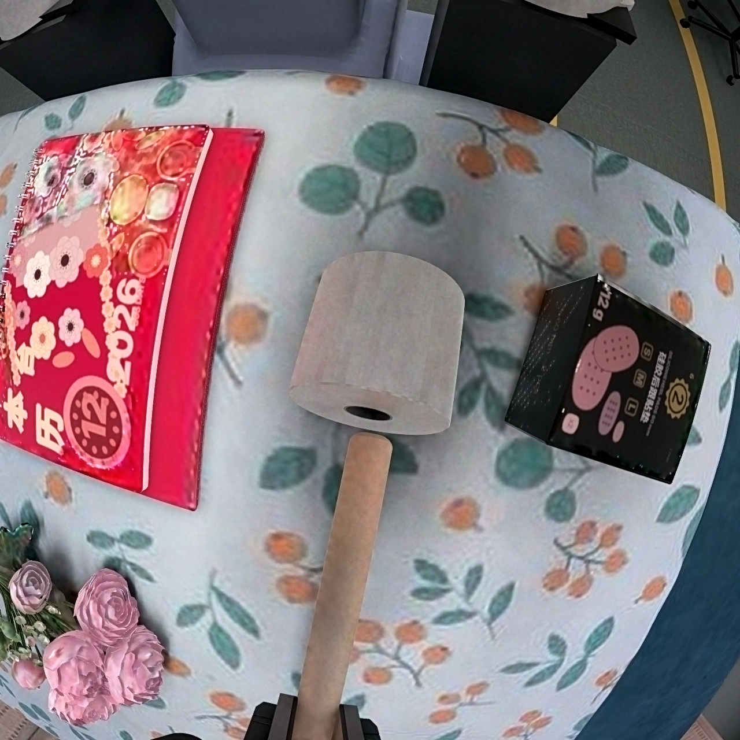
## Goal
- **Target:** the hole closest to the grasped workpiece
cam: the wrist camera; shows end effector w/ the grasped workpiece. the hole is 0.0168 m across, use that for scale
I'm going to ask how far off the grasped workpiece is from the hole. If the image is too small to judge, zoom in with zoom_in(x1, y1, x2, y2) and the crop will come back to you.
zoom_in(280, 370, 470, 560)
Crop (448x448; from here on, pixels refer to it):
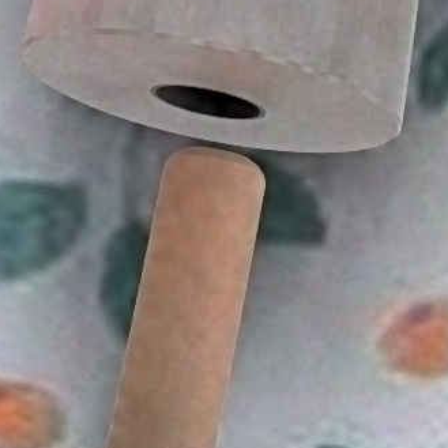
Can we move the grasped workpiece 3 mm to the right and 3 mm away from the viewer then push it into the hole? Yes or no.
No. That move goes the wrong way. Move the grasped workpiece 3 mm to the left and 3 mm away from the viewer. Then slide it straight in.
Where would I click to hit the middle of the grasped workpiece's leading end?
x=219, y=149
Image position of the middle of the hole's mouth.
x=207, y=103
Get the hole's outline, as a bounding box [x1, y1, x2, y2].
[155, 85, 260, 118]
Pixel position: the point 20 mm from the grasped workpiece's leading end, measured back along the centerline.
x=194, y=279
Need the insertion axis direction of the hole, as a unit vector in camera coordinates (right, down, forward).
[0.20, -0.92, 0.34]
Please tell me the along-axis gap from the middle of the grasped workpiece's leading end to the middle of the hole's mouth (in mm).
7
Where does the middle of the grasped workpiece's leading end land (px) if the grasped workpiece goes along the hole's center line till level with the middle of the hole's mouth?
x=229, y=103
